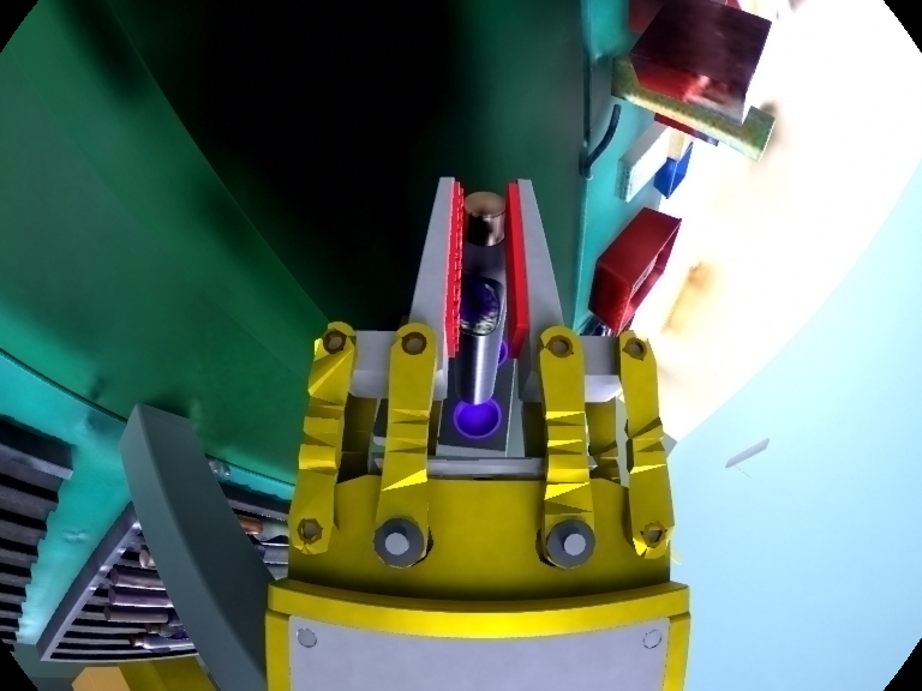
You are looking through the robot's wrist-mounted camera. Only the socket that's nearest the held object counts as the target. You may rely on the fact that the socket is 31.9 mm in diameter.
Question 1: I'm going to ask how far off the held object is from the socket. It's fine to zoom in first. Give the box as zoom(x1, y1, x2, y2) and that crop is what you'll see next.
zoom(380, 280, 580, 480)
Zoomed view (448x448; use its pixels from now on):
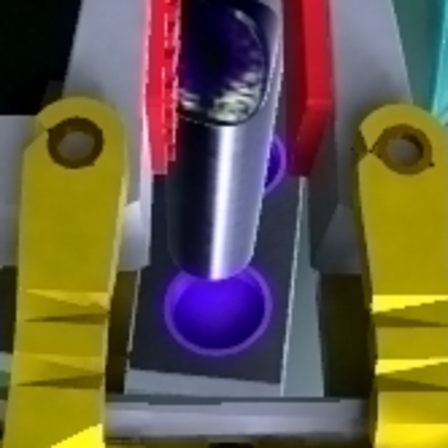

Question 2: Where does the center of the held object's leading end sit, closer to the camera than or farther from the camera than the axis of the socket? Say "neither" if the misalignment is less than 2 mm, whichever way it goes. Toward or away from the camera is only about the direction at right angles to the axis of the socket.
Farther

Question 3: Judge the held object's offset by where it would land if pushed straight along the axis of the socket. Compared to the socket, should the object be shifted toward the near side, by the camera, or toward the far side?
Toward the near side, 7.0 mm.

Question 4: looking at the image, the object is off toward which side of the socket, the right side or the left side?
the right side

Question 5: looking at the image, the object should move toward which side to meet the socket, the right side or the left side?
the left side

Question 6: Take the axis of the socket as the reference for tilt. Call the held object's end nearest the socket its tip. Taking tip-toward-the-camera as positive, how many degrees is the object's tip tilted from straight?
-2 degrees

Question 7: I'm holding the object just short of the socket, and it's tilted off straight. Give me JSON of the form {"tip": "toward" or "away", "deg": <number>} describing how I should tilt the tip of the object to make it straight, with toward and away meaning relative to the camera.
{"tip": "toward", "deg": 2}

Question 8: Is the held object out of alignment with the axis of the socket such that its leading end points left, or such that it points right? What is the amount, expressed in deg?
Left, 6°

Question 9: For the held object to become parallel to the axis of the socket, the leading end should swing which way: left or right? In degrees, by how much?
Right, 6°
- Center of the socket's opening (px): [217, 305]
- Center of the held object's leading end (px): [210, 243]
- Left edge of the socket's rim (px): [170, 313]
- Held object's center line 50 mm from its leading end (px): [216, 156]
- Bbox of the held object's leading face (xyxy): [168, 206, 253, 282]
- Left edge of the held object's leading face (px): [168, 249]
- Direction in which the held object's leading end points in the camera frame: [0.00, 0.54, 0.84]
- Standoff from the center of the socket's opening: 31.5 mm
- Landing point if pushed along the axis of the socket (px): [218, 285]
